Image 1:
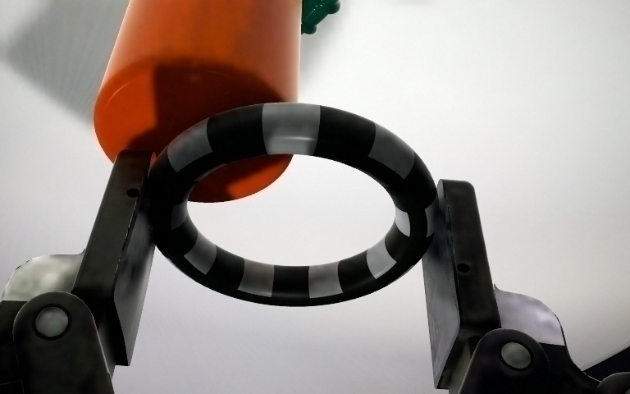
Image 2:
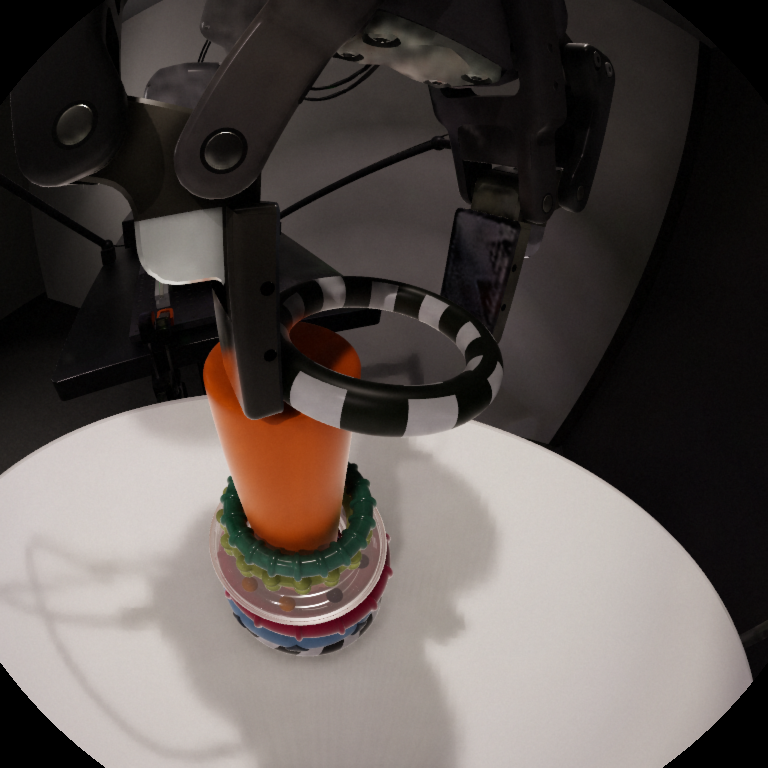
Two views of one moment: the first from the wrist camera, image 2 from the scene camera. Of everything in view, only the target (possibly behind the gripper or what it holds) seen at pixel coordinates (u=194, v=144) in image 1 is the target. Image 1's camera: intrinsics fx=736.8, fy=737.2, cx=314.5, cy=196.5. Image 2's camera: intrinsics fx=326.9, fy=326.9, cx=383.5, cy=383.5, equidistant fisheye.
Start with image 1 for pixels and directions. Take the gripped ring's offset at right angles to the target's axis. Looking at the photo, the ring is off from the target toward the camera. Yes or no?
No

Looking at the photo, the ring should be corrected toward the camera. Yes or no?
Yes

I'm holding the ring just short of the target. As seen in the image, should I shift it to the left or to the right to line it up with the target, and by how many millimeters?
To the left, 21.0 mm
